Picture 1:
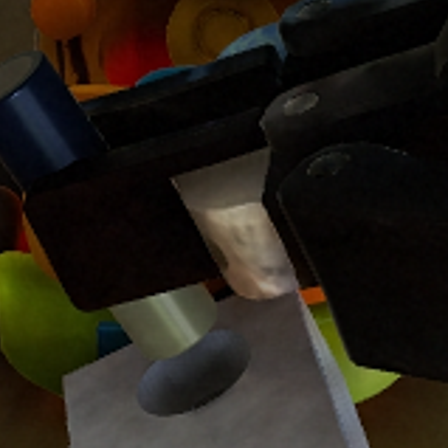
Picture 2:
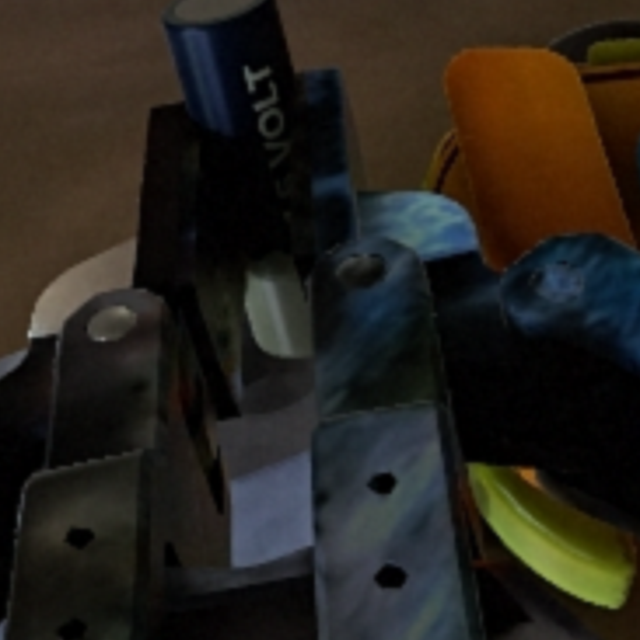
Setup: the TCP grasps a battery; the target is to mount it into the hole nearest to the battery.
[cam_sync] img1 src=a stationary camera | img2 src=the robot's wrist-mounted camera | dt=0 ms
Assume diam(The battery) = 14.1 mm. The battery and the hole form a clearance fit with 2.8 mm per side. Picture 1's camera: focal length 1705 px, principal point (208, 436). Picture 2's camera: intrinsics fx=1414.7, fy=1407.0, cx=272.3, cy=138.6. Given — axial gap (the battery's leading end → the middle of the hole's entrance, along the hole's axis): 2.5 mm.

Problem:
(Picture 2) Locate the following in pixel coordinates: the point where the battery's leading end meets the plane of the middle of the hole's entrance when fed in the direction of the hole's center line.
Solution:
(311, 347)
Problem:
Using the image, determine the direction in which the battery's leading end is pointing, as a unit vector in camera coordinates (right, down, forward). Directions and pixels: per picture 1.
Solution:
[0.50, 0.69, 0.52]
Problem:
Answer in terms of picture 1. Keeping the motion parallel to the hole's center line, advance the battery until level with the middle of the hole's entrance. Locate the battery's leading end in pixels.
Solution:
(191, 347)
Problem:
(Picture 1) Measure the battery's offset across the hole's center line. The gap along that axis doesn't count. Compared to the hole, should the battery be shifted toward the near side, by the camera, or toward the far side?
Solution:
Toward the near side, 6.9 mm.
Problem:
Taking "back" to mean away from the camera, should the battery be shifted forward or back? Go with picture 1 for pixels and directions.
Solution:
forward
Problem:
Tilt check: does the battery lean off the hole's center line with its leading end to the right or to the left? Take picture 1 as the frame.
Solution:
Right
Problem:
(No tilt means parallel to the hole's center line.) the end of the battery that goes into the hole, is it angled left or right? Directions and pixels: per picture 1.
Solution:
right
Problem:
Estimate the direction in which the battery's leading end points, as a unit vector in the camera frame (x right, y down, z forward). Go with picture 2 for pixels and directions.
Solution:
[0.23, 0.86, 0.45]
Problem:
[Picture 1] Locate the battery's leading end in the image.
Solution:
(184, 335)
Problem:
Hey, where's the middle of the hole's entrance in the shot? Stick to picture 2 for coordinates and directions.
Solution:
(262, 363)
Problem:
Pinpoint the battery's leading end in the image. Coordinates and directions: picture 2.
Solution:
(307, 334)
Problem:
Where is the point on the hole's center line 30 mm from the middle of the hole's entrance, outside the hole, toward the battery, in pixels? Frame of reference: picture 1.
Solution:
(104, 218)
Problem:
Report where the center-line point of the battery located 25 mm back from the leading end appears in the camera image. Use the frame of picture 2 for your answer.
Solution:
(265, 179)
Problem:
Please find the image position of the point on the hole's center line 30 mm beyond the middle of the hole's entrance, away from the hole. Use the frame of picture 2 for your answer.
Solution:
(210, 189)
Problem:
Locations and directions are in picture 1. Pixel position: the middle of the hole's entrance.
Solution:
(193, 372)
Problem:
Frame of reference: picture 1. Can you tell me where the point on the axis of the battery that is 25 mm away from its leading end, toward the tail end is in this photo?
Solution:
(98, 215)
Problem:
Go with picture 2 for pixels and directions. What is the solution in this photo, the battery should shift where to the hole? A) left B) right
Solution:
A
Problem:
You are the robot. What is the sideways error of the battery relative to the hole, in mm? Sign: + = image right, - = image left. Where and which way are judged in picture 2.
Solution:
+7.1 mm
